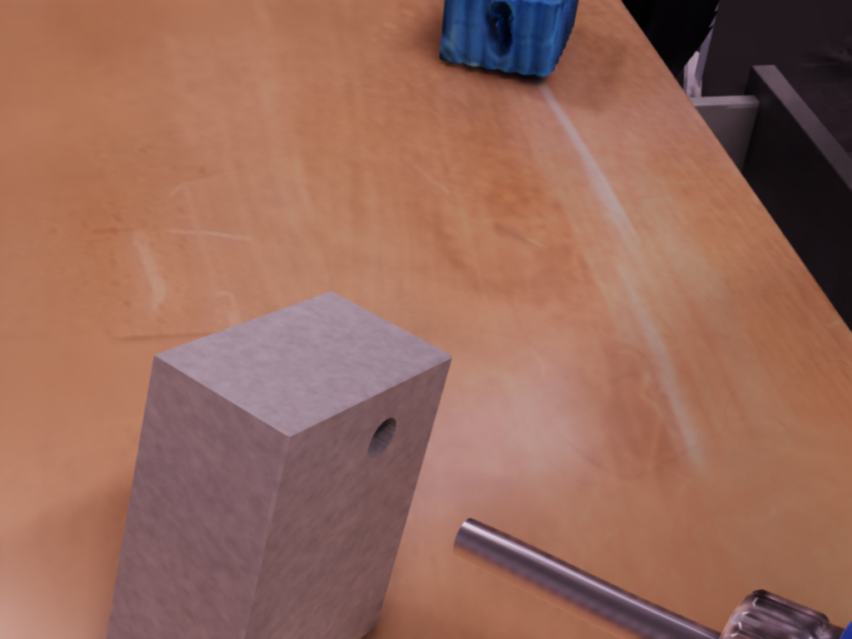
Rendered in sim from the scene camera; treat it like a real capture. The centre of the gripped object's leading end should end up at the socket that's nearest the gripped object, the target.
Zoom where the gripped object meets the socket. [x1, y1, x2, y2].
[200, 250, 580, 630]
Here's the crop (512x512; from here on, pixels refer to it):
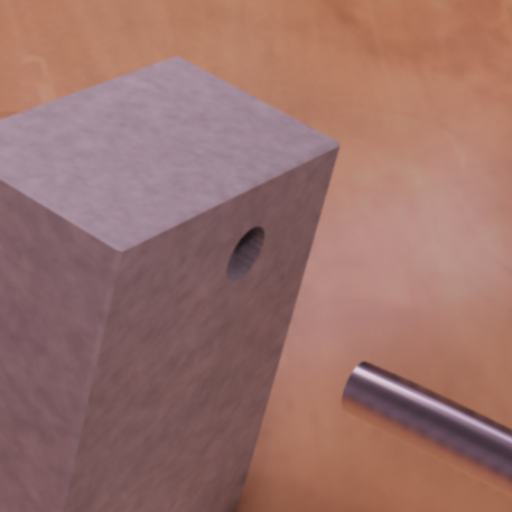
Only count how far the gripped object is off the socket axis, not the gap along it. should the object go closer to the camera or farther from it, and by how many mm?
farther from the camera, 4 mm
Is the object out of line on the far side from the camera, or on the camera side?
On the camera side, 4 mm.
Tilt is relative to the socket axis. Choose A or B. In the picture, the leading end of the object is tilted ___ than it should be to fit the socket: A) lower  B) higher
A
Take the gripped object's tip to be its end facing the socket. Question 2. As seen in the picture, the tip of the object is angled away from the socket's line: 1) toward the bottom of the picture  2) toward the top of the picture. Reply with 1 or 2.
1
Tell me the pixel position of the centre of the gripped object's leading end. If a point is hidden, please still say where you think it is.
(355, 386)
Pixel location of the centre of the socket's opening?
(245, 254)
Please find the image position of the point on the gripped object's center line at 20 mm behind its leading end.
(481, 443)
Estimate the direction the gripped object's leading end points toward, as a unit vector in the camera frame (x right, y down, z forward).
[-0.85, -0.32, 0.43]
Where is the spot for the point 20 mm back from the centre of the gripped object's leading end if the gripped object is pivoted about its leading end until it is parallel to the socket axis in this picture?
(474, 459)
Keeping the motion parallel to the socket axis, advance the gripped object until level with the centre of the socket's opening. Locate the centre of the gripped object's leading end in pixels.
(206, 297)
